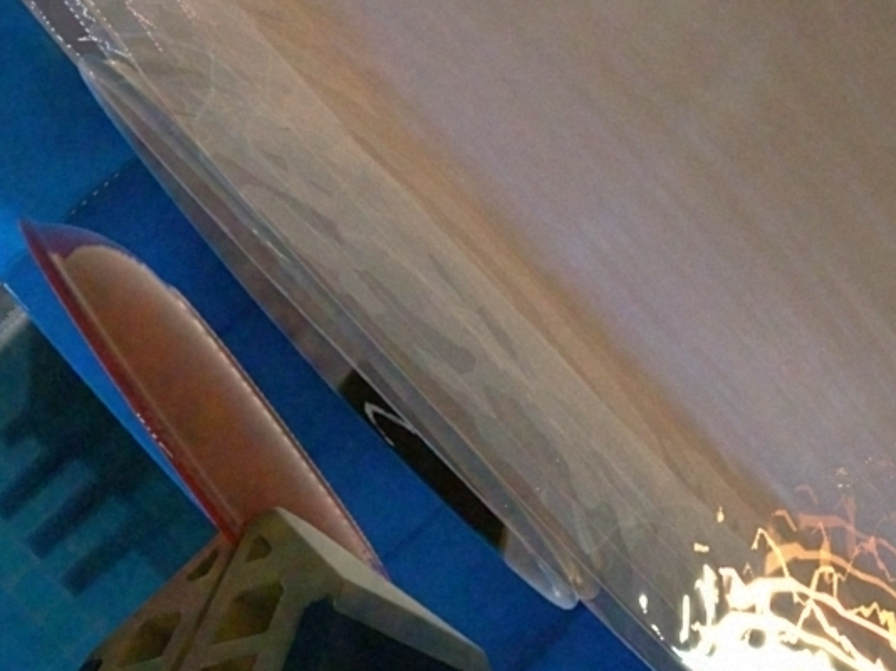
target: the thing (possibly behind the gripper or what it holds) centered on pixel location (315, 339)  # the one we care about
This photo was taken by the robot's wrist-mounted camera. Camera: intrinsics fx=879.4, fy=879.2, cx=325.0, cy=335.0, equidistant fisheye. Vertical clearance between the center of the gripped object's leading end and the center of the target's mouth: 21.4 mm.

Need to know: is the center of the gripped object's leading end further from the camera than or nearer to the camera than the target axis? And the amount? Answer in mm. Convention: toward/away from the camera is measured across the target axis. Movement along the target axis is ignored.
Unclear from this view: probably between 13.0 mm further and 34.0 mm further. A closer look or another angle would help.

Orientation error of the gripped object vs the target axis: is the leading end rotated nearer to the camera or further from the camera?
Further

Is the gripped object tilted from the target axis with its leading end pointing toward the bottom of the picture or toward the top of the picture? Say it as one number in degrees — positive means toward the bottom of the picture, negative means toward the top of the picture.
6

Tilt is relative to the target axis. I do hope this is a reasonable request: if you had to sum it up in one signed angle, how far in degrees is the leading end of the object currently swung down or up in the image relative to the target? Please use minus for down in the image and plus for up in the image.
-6°
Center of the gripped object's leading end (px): [275, 439]
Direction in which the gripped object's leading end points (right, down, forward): [0.80, -0.58, 0.18]
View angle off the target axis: 86°
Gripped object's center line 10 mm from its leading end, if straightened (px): [244, 467]
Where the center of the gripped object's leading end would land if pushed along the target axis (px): [342, 378]
